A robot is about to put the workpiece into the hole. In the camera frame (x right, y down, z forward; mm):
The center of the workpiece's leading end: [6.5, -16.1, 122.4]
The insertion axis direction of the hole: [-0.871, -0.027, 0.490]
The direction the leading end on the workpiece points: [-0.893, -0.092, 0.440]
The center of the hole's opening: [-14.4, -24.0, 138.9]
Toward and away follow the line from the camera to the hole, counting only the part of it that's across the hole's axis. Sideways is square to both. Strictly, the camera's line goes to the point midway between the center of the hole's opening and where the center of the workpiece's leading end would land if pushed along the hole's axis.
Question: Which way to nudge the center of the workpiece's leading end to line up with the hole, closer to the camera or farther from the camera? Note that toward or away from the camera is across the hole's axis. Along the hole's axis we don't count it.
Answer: Farther

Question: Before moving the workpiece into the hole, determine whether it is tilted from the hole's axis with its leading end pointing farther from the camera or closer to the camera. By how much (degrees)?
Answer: Closer, 2°

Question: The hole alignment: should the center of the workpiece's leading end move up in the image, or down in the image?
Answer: Up

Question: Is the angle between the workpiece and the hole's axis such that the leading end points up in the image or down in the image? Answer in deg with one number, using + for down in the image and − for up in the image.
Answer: -4
